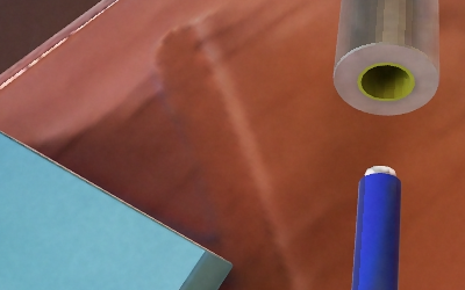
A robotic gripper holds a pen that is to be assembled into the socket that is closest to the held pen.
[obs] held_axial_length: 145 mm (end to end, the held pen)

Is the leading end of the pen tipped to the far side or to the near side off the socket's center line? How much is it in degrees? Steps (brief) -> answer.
Leading end at (380, 173)
20 mm back along its center line: (375, 257)
If it were straight, that would be at (376, 255)
The difference has a component of 2.3 px to the far side
At about 2.01 px/mm, that's 2.3 / 2.01 = 1.1 mm
Its back end leans asin(1.1 / 20) = 3° that way, so its leading end points to the near side
So: 3° to the near side
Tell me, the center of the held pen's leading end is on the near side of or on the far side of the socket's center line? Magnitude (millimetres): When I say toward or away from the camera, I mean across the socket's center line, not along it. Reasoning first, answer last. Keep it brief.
Leading end at (380, 173), socket at (385, 82)
Gap along the axis ≈ 33.2 mm
Pushed straight in, it lands at (386, 62)
Its miss has a component of 20.6 px to the near side
Scale that way ≈ 2.69 px/mm
Offset = 20.6 / 2.69 = 7.7 mm
So: 7.7 mm to the near side
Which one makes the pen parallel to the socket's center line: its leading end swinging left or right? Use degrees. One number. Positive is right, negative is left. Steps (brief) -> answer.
Leading end at (380, 173)
20 mm back along its center line: (375, 257)
If it were straight, that would be at (376, 255)
The difference has a component of 1.1 px left
At about 4.87 px/mm, that's 1.1 / 4.87 = 0.2 mm
Its back end leans asin(0.2 / 20) = 1° that way, so its leading end points right
So: -1
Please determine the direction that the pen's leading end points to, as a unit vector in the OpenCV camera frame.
[0.08, -0.89, 0.45]
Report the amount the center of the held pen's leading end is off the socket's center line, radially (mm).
7.7
